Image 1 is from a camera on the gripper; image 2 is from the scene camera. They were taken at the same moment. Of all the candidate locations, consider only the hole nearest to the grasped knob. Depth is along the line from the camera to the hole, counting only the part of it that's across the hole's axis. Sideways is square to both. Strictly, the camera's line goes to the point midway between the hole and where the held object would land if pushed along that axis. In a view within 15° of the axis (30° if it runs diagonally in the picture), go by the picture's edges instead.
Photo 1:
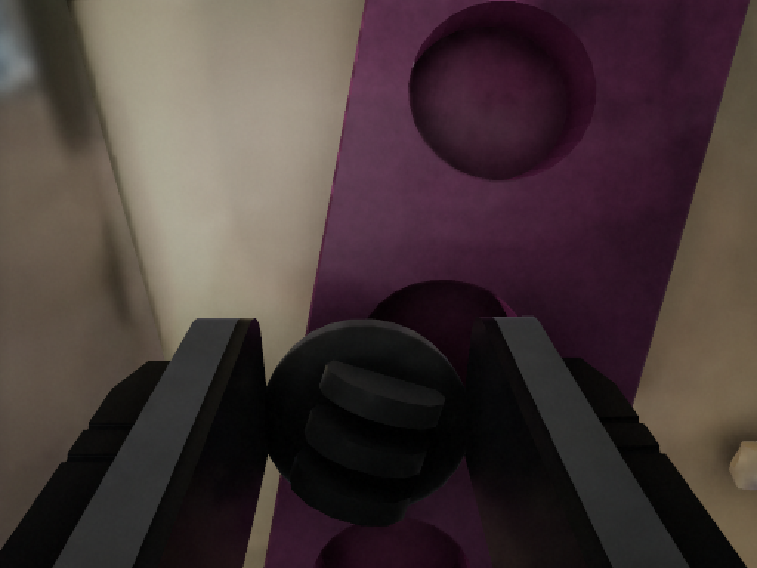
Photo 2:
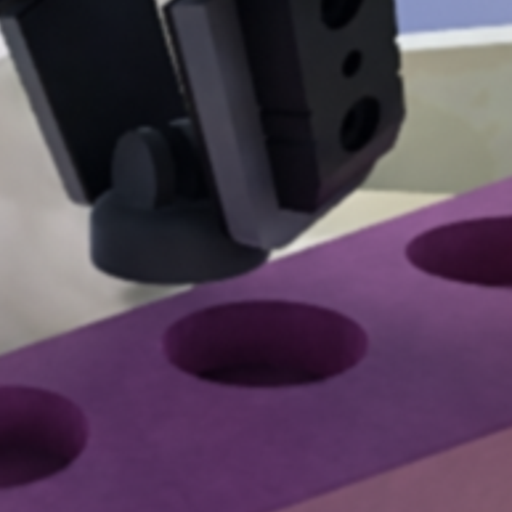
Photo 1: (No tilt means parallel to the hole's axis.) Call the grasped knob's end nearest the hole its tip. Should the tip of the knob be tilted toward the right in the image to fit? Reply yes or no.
yes
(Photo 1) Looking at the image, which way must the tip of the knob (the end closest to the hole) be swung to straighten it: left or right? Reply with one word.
right
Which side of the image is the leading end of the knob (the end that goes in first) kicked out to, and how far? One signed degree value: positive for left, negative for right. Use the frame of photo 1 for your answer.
1.7°
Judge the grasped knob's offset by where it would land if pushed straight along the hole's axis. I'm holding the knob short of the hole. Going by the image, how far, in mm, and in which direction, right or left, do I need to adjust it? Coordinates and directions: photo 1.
13.7 mm, right
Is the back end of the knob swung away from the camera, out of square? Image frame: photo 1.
No
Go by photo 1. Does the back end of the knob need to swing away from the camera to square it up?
Yes
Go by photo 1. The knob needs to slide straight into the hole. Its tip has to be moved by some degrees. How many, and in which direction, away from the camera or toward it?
4.7 degrees, toward the camera.
